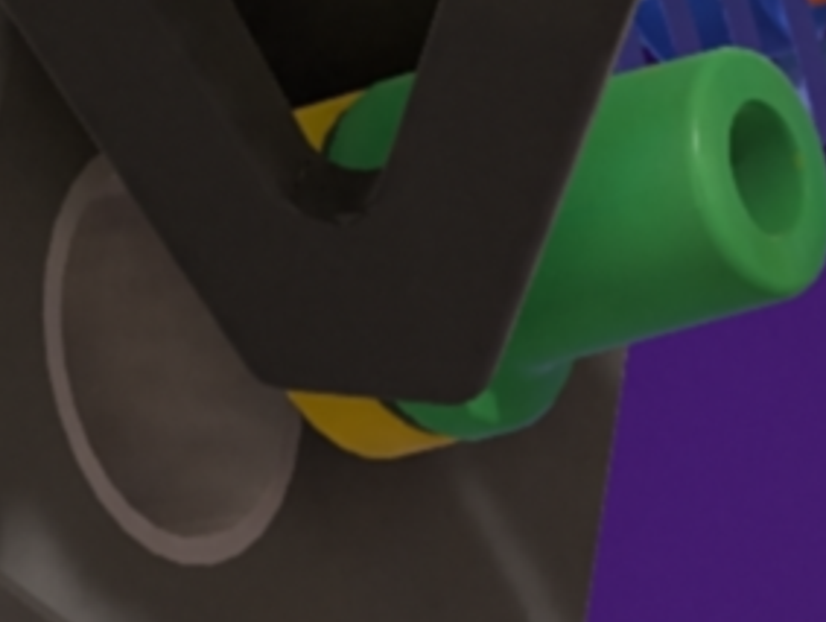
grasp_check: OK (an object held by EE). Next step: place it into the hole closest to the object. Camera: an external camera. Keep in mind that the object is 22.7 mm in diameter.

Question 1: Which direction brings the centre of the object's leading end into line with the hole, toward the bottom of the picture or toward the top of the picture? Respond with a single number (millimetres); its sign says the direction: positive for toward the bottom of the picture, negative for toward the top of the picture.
+2.1
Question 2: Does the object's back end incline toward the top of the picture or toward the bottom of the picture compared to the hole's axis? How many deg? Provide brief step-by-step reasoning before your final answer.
Leading end at (345, 283)
30 mm back along its center line: (751, 173)
If it were straight, that would be at (762, 203)
The difference has a component of 31.7 px toward the top of the picture
At about 16.96 px/mm, that's 31.7 / 16.96 = 1.9 mm
Its back end leans asin(1.9 / 30) = 4° that way, so its leading end points toward the bottom of the picture
=> 4° up
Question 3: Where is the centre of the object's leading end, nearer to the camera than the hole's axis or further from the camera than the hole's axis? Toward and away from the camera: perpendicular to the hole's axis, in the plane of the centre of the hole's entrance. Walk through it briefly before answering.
Leading end at (345, 283), hole at (177, 350)
Gap along the axis ≈ 6.7 mm
Pushed straight in, it lands at (258, 300)
Its miss has a component of 89.2 px further from the camera
Scale that way ≈ 9.15 px/mm
Offset = 89.2 / 9.15 = 9.7 mm
=> further
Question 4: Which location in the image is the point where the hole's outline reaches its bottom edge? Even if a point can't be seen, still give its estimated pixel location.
(212, 537)
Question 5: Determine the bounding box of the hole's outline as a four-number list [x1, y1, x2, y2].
[60, 164, 287, 537]
